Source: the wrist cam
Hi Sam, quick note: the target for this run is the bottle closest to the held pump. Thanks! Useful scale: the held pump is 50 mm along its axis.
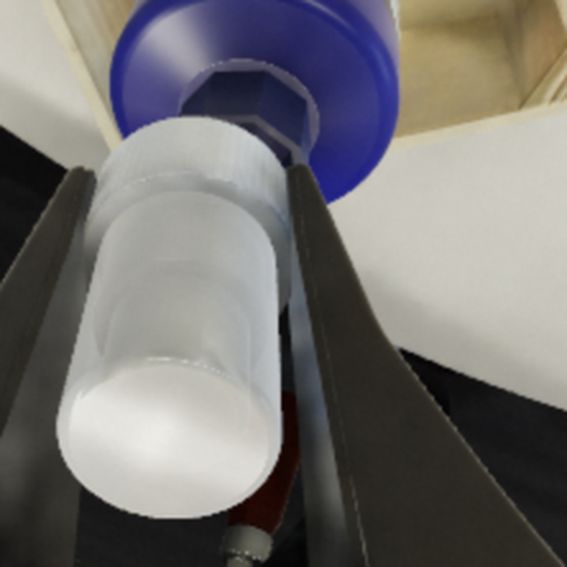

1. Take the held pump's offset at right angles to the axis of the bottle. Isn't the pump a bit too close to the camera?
Yes

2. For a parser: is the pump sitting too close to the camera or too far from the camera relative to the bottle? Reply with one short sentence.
It is too close to the camera.

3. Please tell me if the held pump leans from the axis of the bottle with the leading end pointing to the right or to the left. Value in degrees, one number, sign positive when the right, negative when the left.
-5

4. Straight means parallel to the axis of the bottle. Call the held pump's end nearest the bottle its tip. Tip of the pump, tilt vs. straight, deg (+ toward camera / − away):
-13°

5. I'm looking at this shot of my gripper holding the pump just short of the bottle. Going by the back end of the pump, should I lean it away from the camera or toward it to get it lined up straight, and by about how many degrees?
Away from the camera, 13°
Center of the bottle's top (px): (236, 172)
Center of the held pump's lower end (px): (192, 208)
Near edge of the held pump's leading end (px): (212, 117)
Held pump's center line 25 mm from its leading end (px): (182, 305)
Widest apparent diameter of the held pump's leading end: 200 px
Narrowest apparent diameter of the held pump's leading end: 176 px
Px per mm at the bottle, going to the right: 6.5
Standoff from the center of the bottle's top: 17.1 mm
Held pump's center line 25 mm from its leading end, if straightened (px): (157, 336)
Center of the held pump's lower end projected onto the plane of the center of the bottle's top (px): (211, 139)
